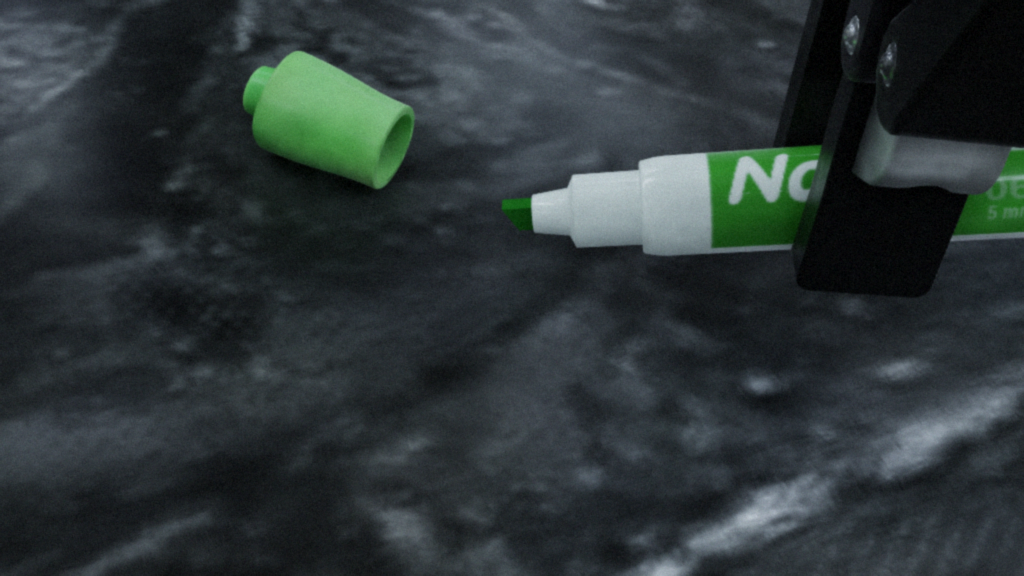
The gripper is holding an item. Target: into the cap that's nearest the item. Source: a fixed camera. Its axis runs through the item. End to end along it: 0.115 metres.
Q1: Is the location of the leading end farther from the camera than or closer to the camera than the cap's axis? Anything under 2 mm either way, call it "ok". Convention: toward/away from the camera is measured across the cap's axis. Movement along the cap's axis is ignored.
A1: closer
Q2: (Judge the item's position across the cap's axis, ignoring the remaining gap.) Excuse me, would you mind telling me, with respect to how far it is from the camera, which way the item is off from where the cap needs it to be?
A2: Too near the camera
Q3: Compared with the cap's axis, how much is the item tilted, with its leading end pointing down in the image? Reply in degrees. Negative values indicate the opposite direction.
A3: +26.6
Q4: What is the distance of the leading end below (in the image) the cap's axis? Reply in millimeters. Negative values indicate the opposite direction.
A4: +2.5
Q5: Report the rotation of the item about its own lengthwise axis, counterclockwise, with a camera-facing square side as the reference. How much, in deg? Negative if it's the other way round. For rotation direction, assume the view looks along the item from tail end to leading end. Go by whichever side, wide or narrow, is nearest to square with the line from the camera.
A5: +34.9
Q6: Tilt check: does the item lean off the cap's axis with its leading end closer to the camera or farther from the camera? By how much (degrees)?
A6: 4.8 degrees closer
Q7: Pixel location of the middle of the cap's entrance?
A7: (394, 148)
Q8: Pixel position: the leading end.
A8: (503, 211)
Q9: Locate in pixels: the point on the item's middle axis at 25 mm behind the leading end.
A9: (652, 202)
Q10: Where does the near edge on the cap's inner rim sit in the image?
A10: (384, 143)
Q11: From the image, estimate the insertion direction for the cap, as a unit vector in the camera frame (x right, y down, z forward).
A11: [-0.90, -0.40, 0.17]
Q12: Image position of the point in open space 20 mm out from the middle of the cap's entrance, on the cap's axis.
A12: (497, 192)
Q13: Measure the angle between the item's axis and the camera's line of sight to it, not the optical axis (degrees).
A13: 83.8
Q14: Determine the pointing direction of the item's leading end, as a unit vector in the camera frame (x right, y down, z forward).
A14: [-0.99, 0.05, 0.10]
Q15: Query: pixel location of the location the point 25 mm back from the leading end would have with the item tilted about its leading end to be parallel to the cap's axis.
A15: (639, 270)
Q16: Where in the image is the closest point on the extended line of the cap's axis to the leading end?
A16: (513, 199)
